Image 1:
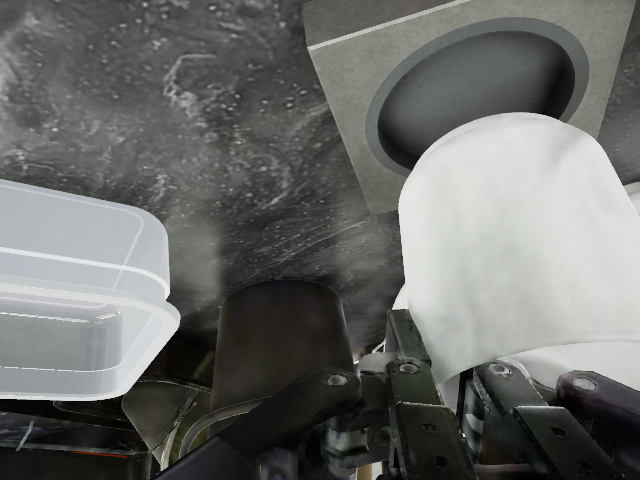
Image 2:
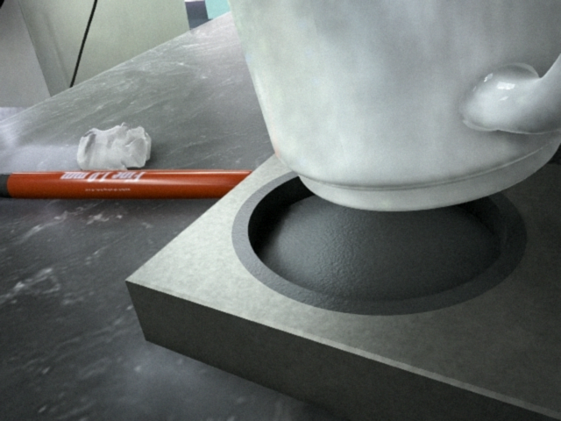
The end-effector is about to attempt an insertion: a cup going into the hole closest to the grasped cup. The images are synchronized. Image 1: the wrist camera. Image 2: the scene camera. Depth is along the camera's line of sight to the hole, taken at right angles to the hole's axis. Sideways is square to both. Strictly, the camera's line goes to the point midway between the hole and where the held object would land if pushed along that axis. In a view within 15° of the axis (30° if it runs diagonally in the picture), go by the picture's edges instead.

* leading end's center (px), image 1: (493, 178)
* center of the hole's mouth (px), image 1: (472, 114)
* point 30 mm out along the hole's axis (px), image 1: (493, 173)
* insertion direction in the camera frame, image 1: [-0.09, -0.85, 0.51]
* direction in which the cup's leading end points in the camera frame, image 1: [0.01, -0.79, 0.62]
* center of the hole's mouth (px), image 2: (370, 216)
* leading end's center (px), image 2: (418, 147)
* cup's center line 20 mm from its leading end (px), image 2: (409, 76)
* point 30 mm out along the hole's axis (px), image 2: (370, 124)
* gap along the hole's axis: 23.6 mm
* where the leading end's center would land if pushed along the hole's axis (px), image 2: (414, 220)
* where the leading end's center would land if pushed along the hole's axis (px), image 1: (478, 134)

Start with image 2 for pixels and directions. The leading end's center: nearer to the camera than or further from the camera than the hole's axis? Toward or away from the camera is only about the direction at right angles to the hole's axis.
nearer

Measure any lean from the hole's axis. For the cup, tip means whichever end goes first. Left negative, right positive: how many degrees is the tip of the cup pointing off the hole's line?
9°

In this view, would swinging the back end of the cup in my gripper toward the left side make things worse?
Yes
